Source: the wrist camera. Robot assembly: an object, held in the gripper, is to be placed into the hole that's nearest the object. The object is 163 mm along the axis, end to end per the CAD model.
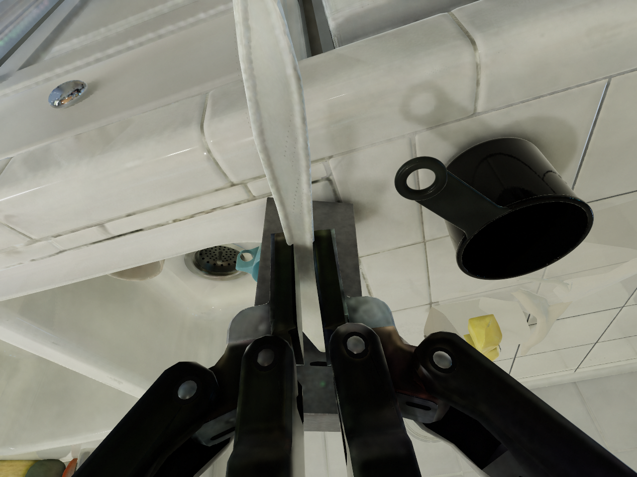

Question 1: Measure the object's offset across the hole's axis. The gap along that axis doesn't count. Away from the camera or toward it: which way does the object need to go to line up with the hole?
toward
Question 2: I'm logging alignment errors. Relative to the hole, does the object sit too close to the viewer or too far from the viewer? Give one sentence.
It sits too far from the viewer.
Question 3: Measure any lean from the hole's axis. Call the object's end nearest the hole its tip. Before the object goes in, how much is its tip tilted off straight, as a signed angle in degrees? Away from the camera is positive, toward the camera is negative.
+4°
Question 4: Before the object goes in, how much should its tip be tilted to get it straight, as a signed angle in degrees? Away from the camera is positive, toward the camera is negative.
-4°
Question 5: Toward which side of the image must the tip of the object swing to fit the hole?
Left
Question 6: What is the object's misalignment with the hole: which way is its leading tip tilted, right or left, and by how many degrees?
Right, 10 degrees
